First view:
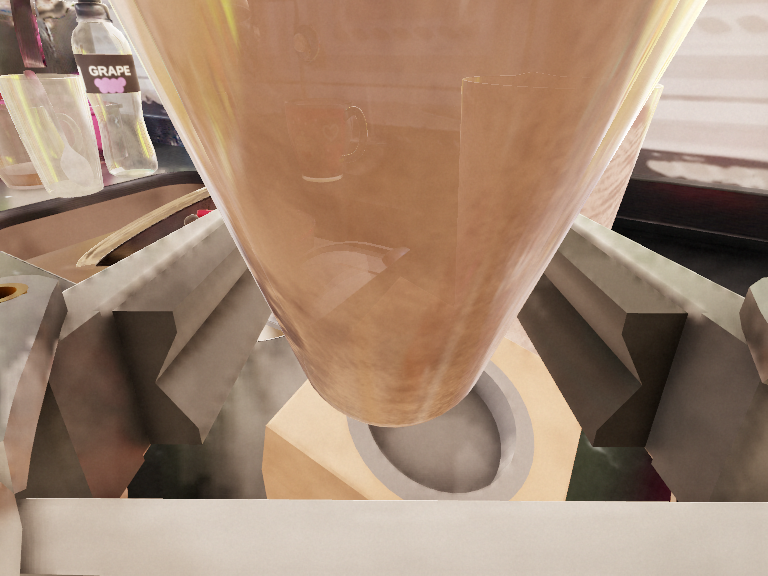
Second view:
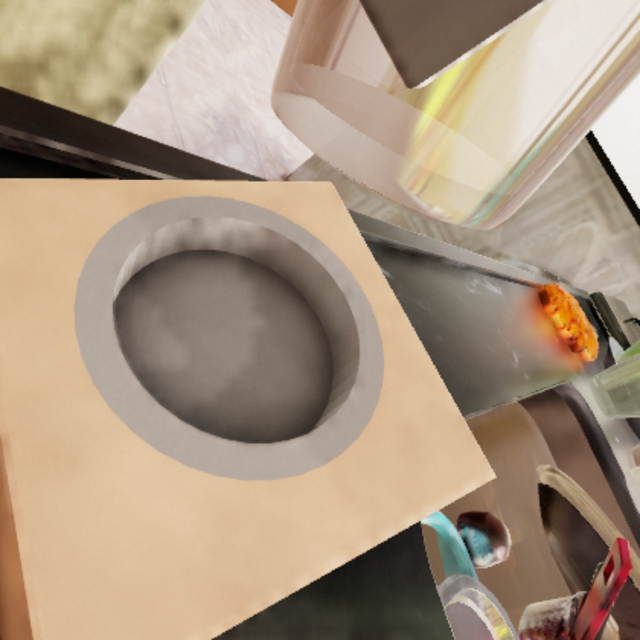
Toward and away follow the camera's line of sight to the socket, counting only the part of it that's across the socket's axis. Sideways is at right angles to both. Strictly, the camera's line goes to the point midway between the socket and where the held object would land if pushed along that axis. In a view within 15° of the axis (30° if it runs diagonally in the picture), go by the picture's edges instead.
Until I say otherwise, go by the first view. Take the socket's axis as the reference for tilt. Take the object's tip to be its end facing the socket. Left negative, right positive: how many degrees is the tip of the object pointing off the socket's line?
7.8°
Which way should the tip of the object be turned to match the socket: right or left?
Left
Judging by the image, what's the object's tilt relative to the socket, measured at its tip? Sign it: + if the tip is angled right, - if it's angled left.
7.8°
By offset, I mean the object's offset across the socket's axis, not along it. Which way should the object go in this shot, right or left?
It should go right.
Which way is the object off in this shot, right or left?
It's off to the left.
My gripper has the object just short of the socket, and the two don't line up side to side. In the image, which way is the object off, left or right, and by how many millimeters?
Left, 24 mm
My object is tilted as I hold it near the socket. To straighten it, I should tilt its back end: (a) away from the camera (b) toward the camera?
a
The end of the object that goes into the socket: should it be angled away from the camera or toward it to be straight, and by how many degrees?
Toward the camera, 14.2°
